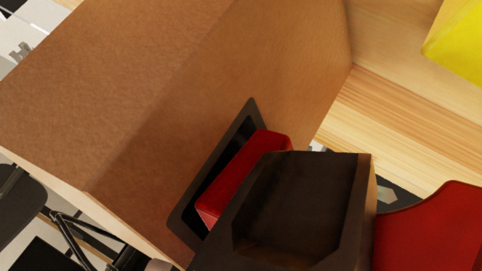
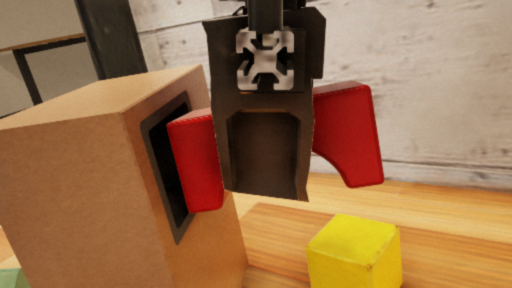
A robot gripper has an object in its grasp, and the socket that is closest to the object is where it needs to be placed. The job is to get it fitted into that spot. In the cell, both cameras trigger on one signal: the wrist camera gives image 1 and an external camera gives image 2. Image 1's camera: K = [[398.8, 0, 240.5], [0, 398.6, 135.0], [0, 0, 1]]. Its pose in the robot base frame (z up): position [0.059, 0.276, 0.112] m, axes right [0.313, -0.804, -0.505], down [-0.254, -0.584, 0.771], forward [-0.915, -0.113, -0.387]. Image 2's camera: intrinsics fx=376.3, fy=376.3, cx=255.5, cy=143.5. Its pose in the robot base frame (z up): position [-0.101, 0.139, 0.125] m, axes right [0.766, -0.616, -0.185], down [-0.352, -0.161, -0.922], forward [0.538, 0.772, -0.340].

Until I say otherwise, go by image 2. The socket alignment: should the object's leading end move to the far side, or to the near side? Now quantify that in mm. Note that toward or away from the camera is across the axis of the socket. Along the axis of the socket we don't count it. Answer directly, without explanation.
0.1 mm to the near side
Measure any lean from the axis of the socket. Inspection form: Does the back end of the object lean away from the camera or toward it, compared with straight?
The back end leans 4° away from the camera.
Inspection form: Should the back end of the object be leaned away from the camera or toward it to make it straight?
The back end should be leaned 4° toward the camera.
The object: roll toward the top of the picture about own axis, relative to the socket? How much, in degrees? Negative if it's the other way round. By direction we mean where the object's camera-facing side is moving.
9
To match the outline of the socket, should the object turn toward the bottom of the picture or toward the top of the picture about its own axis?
down
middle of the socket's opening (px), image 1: (236, 192)
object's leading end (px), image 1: (243, 196)
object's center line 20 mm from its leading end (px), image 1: (302, 221)
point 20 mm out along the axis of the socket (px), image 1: (296, 217)
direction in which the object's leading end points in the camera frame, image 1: [-0.76, -0.23, 0.61]
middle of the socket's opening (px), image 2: (182, 161)
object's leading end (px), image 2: (189, 158)
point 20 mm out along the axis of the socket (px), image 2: (237, 154)
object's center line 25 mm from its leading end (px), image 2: (259, 145)
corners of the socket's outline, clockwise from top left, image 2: (147, 131), (186, 100), (207, 182), (177, 231)
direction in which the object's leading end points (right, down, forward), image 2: [-0.97, 0.18, 0.13]
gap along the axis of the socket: 2.7 mm
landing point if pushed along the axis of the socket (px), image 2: (182, 159)
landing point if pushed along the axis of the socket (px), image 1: (235, 193)
